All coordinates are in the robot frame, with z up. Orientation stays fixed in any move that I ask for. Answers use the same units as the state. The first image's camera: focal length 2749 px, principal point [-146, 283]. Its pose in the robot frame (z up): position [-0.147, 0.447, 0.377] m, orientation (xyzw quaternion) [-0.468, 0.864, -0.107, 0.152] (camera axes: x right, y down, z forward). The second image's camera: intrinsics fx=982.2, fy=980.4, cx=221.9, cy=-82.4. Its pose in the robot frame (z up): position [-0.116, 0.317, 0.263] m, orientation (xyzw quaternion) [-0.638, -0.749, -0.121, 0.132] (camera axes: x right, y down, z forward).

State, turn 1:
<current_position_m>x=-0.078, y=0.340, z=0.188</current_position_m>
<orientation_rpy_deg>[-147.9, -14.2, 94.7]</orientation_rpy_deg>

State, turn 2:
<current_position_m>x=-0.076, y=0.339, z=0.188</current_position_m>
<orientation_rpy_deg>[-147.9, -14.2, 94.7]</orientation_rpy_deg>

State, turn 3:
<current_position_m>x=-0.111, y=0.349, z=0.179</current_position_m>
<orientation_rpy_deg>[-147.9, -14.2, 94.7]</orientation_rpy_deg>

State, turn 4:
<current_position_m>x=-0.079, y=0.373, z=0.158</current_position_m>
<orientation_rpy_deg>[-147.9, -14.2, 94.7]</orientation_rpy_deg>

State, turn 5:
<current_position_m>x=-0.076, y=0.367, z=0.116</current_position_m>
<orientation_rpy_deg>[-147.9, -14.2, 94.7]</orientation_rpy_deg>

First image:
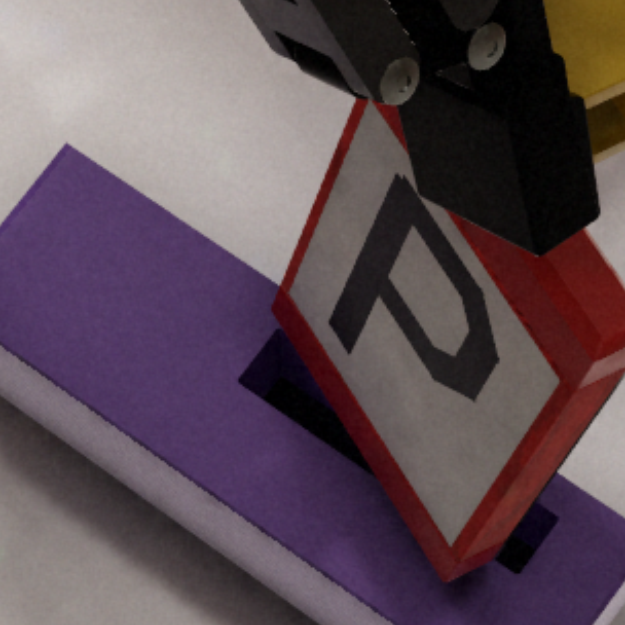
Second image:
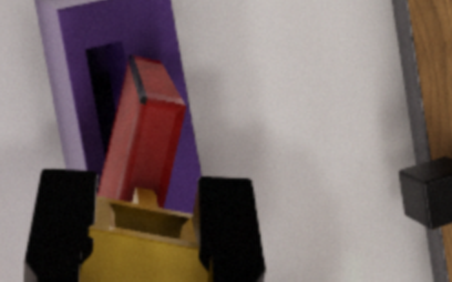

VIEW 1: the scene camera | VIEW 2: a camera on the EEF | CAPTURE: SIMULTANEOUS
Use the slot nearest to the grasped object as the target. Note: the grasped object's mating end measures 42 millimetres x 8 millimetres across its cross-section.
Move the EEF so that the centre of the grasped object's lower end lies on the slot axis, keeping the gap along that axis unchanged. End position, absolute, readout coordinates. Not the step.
x=-0.078, y=0.366, z=0.116
